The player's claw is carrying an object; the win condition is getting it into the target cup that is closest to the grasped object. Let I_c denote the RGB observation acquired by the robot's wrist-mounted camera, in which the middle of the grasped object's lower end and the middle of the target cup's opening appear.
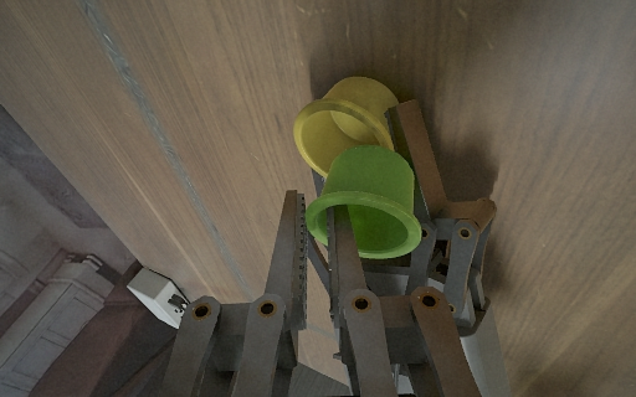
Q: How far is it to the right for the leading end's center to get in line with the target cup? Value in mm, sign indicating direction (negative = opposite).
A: -19.1

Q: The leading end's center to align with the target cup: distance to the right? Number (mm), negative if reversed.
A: -19.1

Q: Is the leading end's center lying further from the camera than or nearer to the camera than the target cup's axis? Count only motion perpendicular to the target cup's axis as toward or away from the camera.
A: nearer

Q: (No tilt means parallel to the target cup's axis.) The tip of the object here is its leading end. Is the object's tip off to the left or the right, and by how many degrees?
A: The left, 14°
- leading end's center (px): (372, 170)
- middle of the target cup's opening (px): (340, 149)
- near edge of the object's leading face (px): (388, 148)
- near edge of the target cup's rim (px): (355, 119)
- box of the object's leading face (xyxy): [335, 144, 410, 193]
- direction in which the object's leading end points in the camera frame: [0.23, -0.81, 0.54]
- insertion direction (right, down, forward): [0.44, -0.70, 0.56]
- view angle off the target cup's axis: 48°
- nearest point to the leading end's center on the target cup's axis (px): (334, 157)
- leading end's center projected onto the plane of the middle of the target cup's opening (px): (377, 161)
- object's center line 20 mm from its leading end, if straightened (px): (356, 200)
